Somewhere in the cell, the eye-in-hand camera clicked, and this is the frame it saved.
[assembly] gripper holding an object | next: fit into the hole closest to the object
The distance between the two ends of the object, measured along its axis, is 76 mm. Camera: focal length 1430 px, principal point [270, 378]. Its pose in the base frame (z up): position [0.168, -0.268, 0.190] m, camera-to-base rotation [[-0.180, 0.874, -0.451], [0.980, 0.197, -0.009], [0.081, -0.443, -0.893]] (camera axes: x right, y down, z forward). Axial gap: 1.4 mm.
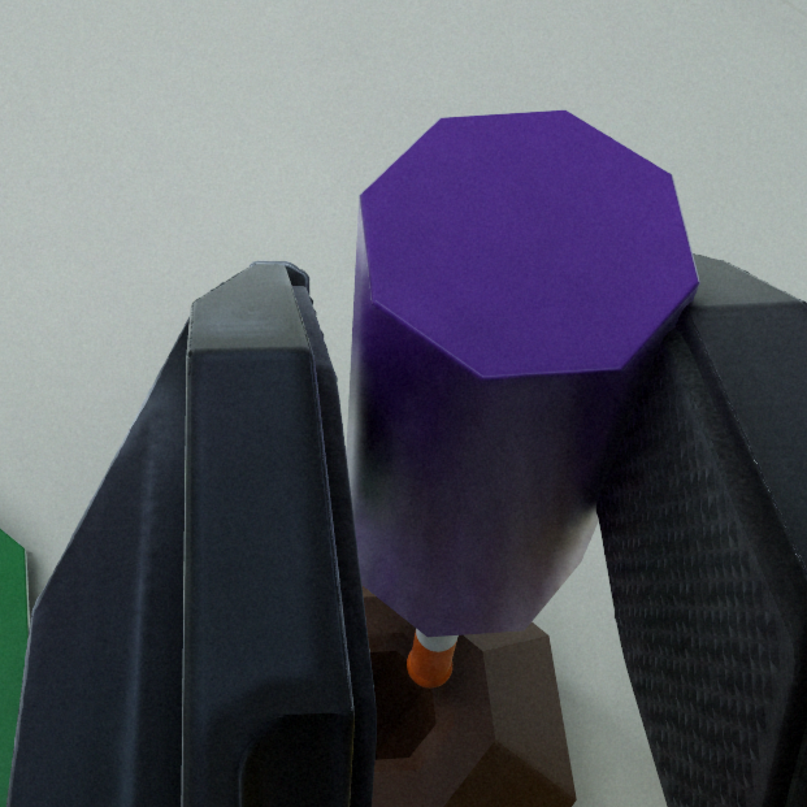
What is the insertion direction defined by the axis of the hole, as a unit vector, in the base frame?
[0.00, 0.00, -1.00]

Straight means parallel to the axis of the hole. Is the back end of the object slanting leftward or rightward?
It slants leftward.

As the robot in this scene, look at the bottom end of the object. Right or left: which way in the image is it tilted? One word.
right

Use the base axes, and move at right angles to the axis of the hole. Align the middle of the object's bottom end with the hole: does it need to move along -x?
no

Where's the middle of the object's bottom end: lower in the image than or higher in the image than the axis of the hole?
higher

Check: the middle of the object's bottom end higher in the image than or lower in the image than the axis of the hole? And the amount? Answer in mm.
higher, 2.7 mm

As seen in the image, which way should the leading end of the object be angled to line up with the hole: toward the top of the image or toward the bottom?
top

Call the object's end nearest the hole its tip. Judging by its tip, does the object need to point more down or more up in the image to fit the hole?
up

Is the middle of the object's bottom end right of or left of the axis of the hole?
right

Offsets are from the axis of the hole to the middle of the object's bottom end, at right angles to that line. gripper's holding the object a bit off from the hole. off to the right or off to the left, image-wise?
to the right

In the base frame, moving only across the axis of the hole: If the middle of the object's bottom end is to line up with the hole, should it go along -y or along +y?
-y
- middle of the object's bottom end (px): [428, 672]
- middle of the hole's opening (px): [383, 701]
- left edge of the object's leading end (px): [406, 672]
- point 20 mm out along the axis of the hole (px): [417, 646]
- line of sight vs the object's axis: 19°
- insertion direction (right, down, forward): [-0.08, 0.44, 0.89]
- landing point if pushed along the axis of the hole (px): [425, 675]
